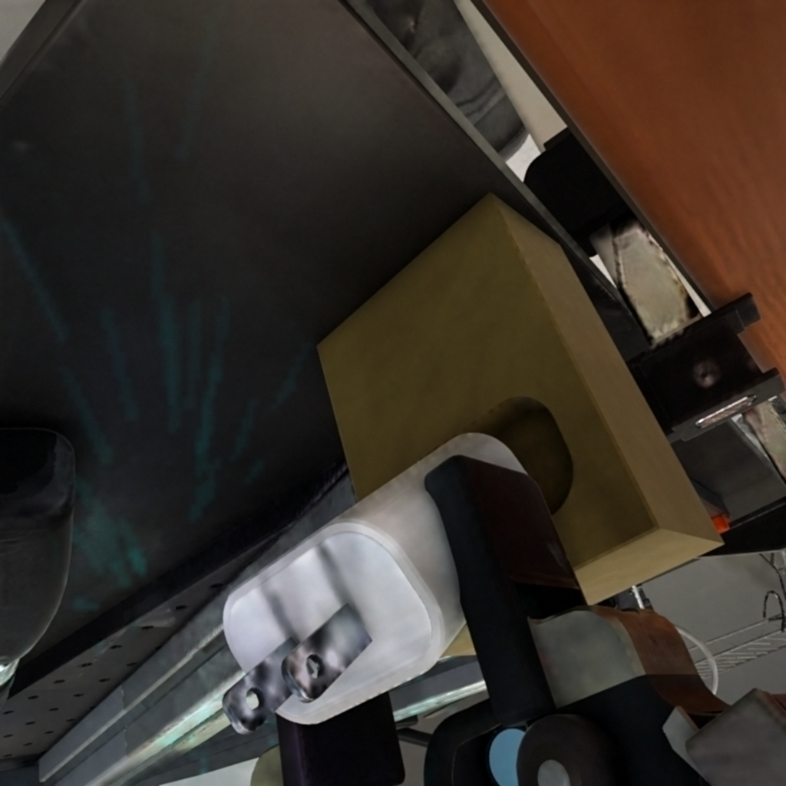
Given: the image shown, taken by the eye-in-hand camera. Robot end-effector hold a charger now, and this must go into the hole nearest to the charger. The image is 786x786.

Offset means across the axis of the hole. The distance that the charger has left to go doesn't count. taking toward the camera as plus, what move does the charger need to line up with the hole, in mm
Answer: -2.3 mm
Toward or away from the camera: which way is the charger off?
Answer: Toward the camera
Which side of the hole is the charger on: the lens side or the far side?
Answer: the lens side
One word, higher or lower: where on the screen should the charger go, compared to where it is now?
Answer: higher
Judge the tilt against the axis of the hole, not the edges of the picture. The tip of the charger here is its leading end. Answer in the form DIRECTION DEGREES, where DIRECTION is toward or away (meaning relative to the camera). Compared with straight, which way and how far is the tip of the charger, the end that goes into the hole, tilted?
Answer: away 18
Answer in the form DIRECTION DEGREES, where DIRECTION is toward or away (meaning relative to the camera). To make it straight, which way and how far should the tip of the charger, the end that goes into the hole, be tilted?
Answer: toward 18
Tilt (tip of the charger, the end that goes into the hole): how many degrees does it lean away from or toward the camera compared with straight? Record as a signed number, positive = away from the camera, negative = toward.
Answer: 18°
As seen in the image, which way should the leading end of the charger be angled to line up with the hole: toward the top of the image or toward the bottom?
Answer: bottom
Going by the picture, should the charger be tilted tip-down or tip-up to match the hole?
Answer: tip-down
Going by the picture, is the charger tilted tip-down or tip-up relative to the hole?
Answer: tip-up
